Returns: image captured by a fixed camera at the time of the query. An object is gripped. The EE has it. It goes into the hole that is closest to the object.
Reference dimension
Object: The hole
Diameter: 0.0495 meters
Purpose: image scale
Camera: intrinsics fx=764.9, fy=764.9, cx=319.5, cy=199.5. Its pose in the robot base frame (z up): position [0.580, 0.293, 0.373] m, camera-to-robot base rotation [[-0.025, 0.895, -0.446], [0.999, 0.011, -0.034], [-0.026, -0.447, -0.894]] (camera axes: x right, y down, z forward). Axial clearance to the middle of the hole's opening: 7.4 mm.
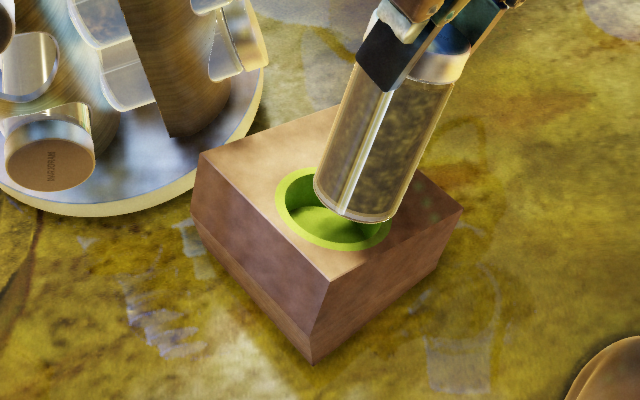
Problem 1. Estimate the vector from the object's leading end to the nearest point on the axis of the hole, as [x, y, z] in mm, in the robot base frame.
[0.6, -7.8, 2.4]
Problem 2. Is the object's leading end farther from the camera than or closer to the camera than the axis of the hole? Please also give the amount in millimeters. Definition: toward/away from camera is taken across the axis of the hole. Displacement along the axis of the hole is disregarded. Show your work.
Leading end at [353, 197], hole at [333, 206]
Gap along the axis ≈ 7.4 mm
Pushed straight in, it lands at [349, 207]
Its miss has a component of 4.2 px farther from the camera
Scale that way ≈ 1.31 px/mm
Offset = 4.2 / 1.31 = 3.2 mm
Final answer: farther, 3.2 mm
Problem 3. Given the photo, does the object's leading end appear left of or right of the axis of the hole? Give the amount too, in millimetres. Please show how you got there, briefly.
Leading end at [353, 197], hole at [333, 206]
Gap along the axis ≈ 7.4 mm
Pushed straight in, it lands at [349, 207]
Its miss has a component of 15.4 px right
Scale that way ≈ 2.03 px/mm
Offset = 15.4 / 2.03 = 7.6 mm
Final answer: right, 7.6 mm
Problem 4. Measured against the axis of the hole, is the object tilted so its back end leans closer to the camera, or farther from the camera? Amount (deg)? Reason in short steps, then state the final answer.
If it were straight, the object would be seen about 51° from end-on
It's seen about 56° from end-on
Its back end leans 56 - 51 = 5° farther from the camera, so its leading end points closer to the camera
Final answer: farther, 5 degrees
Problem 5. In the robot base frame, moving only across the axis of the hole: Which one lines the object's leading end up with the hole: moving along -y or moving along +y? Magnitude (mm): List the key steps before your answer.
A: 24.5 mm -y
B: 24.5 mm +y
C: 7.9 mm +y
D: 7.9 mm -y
Move right ≈ -7.6 mm, along [0.29, 0.95, -0.15]
Move farther from the camera ≈ -3.2 mm, along [-0.89, 0.21, -0.42]
y: -7.6 × 0.95 + -3.2 × 0.21 = -7.9 mm
Final answer: D
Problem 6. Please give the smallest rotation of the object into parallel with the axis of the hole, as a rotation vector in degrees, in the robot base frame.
[3, 5, 0]
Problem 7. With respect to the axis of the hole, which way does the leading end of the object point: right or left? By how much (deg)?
left, 2 degrees
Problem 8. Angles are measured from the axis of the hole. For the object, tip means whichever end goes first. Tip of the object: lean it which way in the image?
Right
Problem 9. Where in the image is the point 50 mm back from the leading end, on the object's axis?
[388, 111]
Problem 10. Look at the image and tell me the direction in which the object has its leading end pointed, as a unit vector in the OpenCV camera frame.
[-0.29, 0.77, 0.57]
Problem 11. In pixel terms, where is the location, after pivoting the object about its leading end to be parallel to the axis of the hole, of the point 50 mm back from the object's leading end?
[383, 115]
